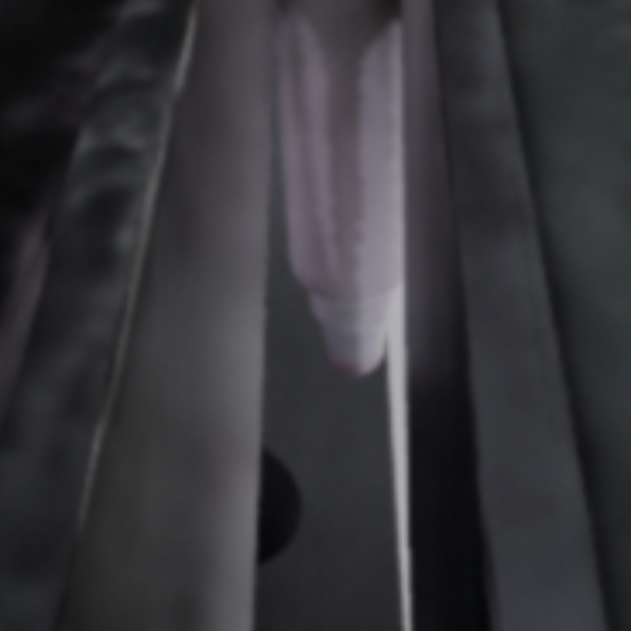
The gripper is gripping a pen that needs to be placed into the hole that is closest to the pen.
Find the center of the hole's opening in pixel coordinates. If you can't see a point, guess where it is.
[208, 495]

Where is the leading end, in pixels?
[354, 359]

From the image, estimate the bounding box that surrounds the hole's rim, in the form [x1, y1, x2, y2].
[113, 428, 301, 572]

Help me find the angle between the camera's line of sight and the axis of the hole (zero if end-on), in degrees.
48°

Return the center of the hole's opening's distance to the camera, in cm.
11.7 cm

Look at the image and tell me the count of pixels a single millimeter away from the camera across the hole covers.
9.2

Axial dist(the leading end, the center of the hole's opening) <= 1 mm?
No

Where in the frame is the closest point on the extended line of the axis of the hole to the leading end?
[230, 376]

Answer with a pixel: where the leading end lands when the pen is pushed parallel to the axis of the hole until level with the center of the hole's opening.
[329, 473]

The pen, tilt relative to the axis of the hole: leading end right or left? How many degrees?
Right, 10°

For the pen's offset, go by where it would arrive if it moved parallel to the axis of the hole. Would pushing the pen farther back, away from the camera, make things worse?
Yes

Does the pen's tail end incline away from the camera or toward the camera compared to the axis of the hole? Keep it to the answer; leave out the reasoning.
Toward

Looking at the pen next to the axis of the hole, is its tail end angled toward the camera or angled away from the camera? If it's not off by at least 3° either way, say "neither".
Toward
